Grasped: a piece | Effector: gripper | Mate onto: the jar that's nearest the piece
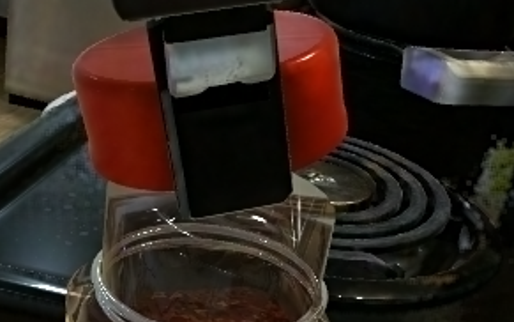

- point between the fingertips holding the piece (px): (224, 157)
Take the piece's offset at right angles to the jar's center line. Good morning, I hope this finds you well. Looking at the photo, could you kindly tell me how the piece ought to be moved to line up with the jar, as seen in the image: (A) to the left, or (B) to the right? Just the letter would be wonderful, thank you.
B
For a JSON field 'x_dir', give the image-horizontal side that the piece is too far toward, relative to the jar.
left
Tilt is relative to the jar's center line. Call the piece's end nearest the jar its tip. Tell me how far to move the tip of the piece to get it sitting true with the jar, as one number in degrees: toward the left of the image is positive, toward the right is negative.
16°
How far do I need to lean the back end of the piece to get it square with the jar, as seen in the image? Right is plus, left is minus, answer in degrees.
16°
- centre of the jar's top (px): (224, 194)
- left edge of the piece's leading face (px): (92, 152)
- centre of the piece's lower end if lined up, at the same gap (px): (231, 146)
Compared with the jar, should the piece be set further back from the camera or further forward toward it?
Further forward
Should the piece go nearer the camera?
Yes
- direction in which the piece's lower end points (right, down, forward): [0.09, 0.89, 0.44]
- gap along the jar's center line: 11.6 mm
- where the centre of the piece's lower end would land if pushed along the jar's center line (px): (213, 187)
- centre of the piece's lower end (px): (220, 139)
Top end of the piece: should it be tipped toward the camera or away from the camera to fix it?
away
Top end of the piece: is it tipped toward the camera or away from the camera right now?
toward
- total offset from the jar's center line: 4.0 mm
